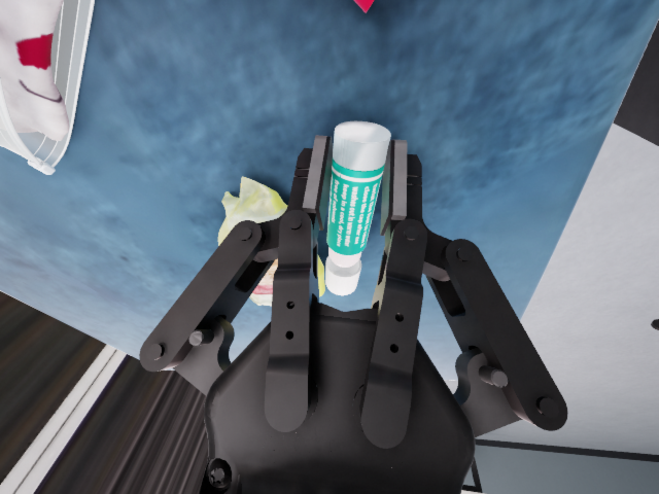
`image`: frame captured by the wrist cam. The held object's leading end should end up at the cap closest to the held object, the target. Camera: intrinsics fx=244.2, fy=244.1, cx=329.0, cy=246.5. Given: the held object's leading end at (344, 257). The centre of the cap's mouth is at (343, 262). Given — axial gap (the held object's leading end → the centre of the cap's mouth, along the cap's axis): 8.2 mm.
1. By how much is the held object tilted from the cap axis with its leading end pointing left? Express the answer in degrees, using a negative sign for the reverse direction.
0.7

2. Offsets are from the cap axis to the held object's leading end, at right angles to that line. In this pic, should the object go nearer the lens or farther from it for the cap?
Farther
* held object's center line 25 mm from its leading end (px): (348, 230)
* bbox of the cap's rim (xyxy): [328, 251, 359, 275]
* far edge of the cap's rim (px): (345, 251)
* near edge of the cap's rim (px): (342, 275)
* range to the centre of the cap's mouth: 18.0 cm
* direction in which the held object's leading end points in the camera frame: [-0.06, 0.70, 0.72]
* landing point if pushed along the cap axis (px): (343, 264)
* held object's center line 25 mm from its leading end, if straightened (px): (347, 230)
